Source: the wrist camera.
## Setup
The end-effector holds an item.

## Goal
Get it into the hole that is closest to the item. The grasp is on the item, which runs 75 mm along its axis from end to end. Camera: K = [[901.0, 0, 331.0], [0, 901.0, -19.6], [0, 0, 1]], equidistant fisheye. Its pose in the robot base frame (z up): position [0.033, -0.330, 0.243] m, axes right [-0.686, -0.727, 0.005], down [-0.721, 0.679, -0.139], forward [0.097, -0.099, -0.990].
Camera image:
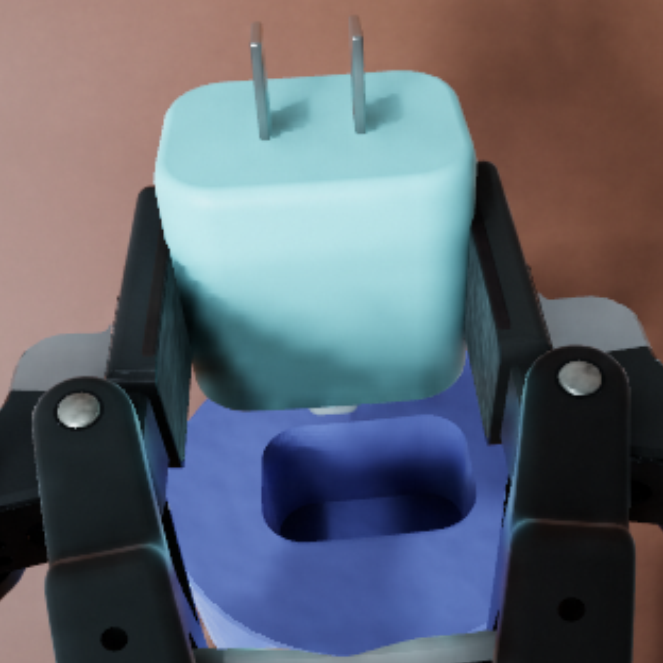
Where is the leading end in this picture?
(333, 405)

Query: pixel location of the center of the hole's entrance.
(366, 476)

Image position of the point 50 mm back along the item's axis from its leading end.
(316, 182)

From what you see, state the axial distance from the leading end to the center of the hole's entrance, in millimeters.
38 mm

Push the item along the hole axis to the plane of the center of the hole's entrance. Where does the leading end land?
(346, 514)

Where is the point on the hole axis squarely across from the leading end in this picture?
(356, 364)

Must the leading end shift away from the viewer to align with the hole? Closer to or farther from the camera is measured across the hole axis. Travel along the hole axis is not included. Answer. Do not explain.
Yes

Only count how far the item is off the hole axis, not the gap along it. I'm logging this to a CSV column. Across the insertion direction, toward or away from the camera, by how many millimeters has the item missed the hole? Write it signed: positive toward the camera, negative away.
9

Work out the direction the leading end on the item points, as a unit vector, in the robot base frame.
[-0.65, 0.54, -0.53]

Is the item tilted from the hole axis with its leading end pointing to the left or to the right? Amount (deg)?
Left, 1°

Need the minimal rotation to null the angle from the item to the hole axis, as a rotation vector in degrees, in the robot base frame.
[-1, 0, 1]
